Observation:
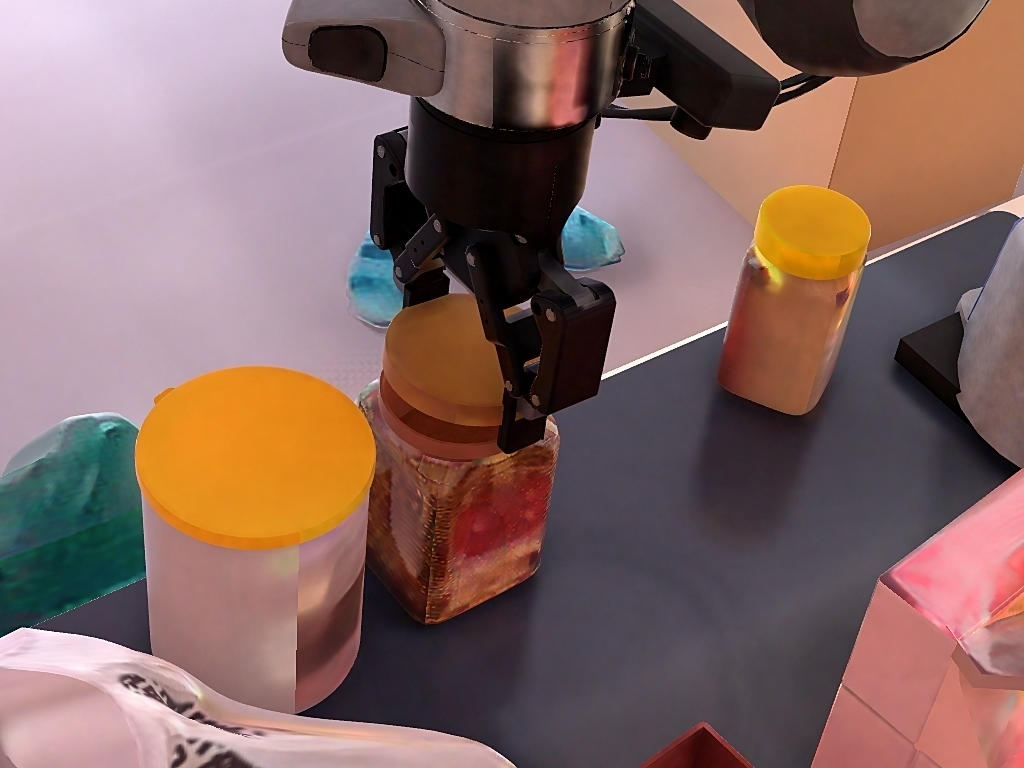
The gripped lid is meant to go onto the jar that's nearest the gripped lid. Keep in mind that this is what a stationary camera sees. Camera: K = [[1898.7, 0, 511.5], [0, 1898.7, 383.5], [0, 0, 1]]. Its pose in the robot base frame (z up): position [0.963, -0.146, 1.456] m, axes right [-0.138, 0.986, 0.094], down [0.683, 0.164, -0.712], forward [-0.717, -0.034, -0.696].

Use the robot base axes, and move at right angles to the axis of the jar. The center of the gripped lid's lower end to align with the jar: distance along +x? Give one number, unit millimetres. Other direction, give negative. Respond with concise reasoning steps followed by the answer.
Move right ≈ -3.2 mm, along [-0.08, 1.00, 0.00]
Move farther from the camera ≈ 3.7 mm, along [-1.00, -0.08, 0.00]
x: -3.2 × -0.08 + 3.7 × -1.0 = -3.4 mm
Answer: -3.4
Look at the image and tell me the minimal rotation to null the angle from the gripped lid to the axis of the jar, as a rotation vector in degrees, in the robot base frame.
[2, 4, 0]
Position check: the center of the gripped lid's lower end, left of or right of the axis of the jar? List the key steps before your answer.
Lower end at [469, 366], jar at [460, 387]
Gap along the axis ≈ 17.3 mm
Pushed straight on, it lands at [466, 393]
Its miss has a component of 7.1 px right
Scale that way ≈ 2.19 px/mm
Offset = 7.1 / 2.19 = 3.2 mm
Answer: Right
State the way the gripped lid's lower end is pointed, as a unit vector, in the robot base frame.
[0.07, -0.04, -1.00]
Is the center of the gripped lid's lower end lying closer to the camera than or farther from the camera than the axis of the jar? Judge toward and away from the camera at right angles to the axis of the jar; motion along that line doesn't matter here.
Closer
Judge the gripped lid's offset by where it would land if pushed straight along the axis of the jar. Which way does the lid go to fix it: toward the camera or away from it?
Away from the camera, 3.7 mm.
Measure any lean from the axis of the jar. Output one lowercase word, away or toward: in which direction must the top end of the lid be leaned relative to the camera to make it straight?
toward
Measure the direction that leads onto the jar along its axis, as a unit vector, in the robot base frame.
[0.00, 0.00, -1.00]
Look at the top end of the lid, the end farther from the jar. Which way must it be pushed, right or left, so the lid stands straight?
Left
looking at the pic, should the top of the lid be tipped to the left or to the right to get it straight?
left
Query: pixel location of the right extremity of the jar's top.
[541, 396]
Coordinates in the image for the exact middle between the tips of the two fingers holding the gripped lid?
[467, 405]
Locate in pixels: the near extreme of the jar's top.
[454, 445]
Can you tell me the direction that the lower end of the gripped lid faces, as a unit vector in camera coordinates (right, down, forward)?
[-0.14, 0.75, 0.65]
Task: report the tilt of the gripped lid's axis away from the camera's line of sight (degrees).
50
